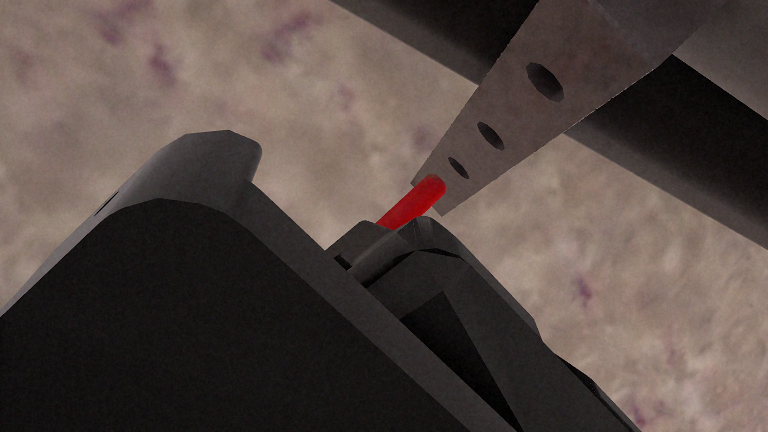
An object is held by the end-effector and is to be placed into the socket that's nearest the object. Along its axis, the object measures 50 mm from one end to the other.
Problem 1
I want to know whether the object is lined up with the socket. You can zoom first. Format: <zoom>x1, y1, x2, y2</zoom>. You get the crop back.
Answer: <zoom>320, 50, 530, 260</zoom>
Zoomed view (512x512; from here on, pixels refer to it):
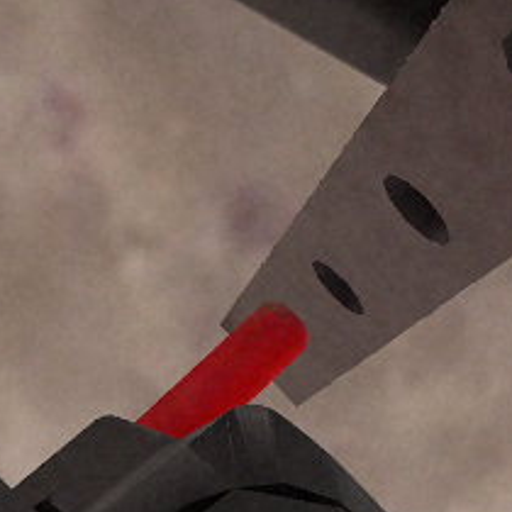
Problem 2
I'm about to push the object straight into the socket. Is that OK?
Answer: No. Move the object 2.1 mm to the far side. Then push it straight in.
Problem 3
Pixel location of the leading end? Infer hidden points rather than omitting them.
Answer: (295, 316)
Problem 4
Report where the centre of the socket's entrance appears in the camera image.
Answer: (416, 210)
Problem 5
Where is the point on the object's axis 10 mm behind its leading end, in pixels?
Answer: (220, 386)
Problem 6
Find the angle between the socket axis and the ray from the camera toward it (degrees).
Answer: 71
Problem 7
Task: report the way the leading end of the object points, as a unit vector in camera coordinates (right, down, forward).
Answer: [0.73, -0.67, 0.15]
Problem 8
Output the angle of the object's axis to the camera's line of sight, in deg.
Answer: 76
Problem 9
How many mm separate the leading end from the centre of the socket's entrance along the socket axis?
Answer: 16.7 mm
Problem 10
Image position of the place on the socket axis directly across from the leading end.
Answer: (294, 322)
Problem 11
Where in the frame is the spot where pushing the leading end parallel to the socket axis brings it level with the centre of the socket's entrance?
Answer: (419, 202)
